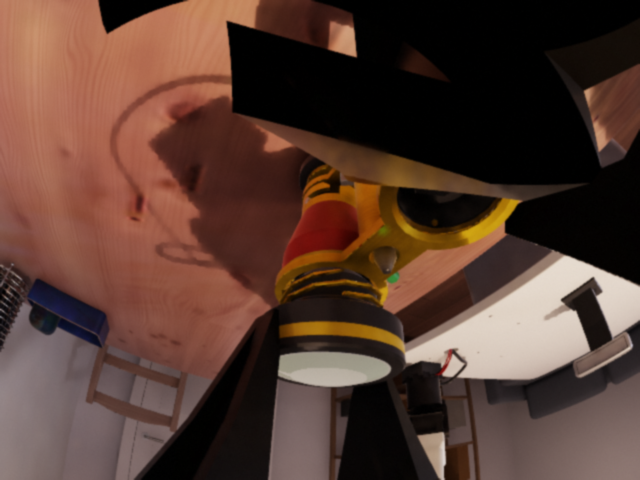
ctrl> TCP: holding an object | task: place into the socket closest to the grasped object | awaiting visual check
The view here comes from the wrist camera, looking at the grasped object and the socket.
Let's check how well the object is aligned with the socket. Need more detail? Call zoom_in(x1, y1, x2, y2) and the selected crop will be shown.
zoom_in(130, 160, 440, 470)
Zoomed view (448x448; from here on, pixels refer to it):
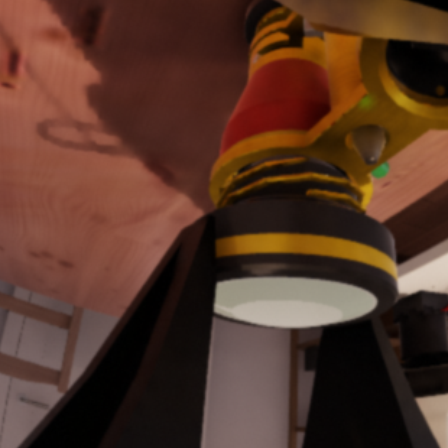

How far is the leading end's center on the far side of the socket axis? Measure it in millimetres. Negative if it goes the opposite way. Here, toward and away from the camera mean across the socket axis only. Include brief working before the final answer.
Leading end at (291, 183), socket at (291, 197)
Gap along the axis ≈ 8.1 mm
Pushed straight in, it lands at (291, 159)
Its miss has a component of 37.6 px nearer to the camera
Scale that way ≈ 1.78 px/mm
Offset = 37.6 / 1.78 = 21.1 mm
Final answer: -21.1

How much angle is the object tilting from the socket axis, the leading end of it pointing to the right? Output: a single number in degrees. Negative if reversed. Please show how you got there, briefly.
Leading end at (291, 183)
30 mm back along its center line: (288, 286)
If it were straight, that would be at (290, 286)
The difference has a component of 2.6 px to the left
At about 4.18 px/mm, that's 2.6 / 4.18 = 0.6 mm
Its rear end leans asin(0.6 / 30) = 1° that way, so its leading end points to the right
Final answer: 1

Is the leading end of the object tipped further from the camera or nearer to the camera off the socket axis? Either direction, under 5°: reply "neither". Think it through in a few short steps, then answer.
If it were straight, the object would be seen about 57° from end-on
It's seen about 57° from end-on
Its rear end leans 57 - 57 = 0°
Final answer: neither

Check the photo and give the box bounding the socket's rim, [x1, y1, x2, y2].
[224, 158, 357, 227]

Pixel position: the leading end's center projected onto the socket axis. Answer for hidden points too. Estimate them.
(290, 218)

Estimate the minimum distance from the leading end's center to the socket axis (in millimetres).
21.1 mm
